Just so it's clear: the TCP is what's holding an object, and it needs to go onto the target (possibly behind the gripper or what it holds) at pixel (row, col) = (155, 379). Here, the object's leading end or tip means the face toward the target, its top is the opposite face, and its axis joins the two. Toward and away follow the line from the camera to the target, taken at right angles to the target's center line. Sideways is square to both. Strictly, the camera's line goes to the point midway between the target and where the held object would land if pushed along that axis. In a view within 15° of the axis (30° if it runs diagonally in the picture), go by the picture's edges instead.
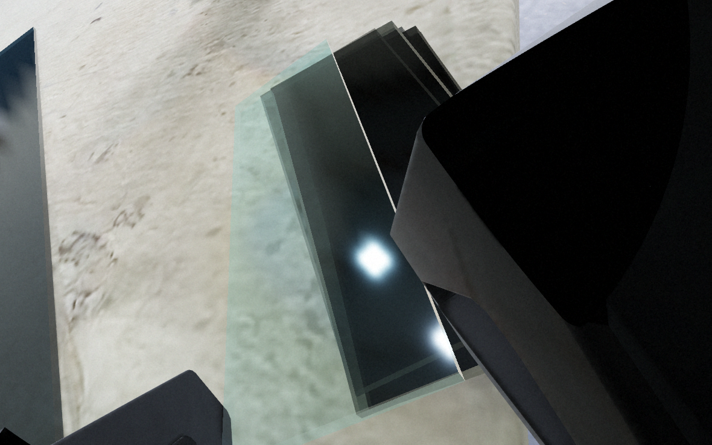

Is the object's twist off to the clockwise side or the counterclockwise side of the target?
clockwise

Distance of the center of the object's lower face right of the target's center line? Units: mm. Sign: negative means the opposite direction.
-26

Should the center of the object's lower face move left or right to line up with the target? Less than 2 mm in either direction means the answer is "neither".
Right

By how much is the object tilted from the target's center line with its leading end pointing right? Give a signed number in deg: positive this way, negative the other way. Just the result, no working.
1.8

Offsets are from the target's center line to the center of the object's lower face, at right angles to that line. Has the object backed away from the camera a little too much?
No

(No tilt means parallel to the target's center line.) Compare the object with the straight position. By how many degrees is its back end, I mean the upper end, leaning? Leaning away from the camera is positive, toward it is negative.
+6.8°

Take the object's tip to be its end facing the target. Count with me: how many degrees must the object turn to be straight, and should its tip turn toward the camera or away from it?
6.8 degrees, away from the camera.
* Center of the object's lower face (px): (300, 175)
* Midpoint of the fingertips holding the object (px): (308, 328)
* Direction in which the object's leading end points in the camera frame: [0.48, 0.63, 0.61]
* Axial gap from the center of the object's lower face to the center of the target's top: 14 mm
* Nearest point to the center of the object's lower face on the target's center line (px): (365, 128)
